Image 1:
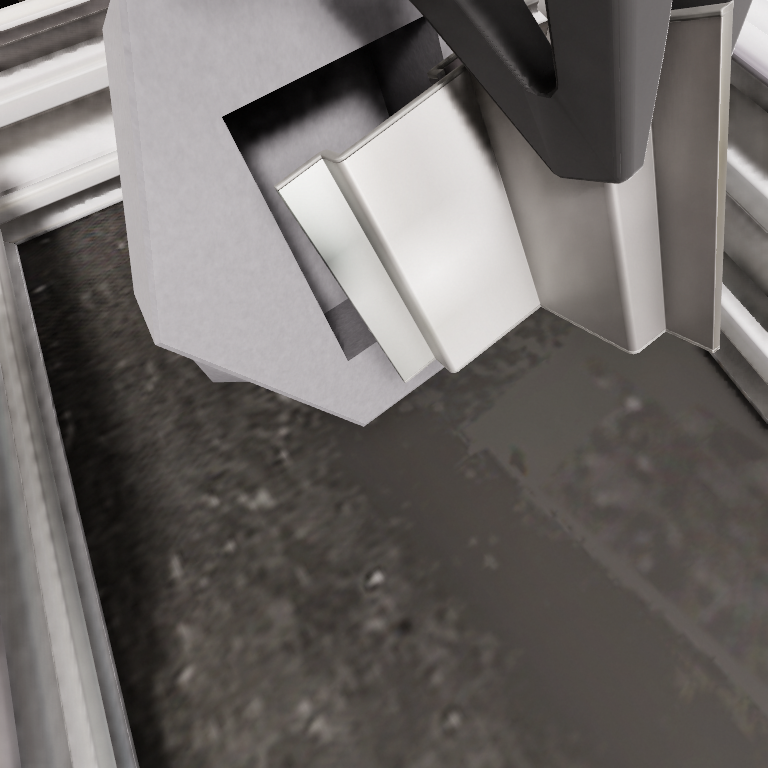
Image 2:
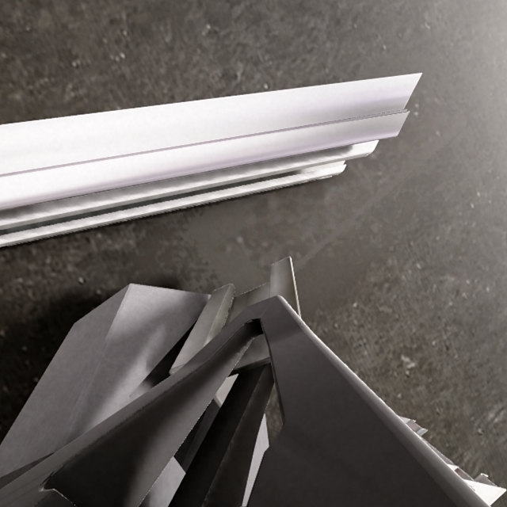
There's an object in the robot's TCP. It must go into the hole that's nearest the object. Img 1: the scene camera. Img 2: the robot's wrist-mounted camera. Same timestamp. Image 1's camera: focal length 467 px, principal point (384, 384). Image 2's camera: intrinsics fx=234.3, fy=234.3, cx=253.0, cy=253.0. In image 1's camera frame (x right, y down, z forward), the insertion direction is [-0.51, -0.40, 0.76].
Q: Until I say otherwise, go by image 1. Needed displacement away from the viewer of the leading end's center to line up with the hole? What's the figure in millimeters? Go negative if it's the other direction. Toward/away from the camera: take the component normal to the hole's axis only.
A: -9
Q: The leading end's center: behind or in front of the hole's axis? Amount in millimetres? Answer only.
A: 9 mm behind
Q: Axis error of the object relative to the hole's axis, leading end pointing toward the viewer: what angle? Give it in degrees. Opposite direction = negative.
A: -3.8
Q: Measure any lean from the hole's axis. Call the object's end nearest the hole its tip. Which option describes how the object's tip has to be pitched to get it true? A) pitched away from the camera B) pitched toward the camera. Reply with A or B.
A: B
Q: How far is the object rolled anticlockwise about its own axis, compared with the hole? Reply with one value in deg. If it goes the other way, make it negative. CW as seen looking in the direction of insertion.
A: 8.4
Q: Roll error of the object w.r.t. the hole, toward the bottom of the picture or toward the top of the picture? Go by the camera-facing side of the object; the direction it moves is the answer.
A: Down
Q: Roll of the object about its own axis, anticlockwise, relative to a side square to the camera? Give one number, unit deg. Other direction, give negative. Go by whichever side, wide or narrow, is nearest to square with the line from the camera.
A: -33.2
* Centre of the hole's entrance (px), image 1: (385, 205)
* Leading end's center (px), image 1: (434, 236)
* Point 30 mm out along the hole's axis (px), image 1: (472, 223)
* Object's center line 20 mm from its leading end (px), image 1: (486, 262)
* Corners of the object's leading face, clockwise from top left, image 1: (273, 186), (478, 34), (544, 270), (402, 380)
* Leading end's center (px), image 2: (221, 361)
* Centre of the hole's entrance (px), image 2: (205, 388)
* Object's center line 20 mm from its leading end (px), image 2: (259, 347)
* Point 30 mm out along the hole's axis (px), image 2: (260, 363)
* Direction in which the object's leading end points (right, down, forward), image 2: [-0.88, 0.42, 0.23]
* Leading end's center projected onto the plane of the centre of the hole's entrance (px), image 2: (207, 368)
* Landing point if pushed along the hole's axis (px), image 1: (411, 230)
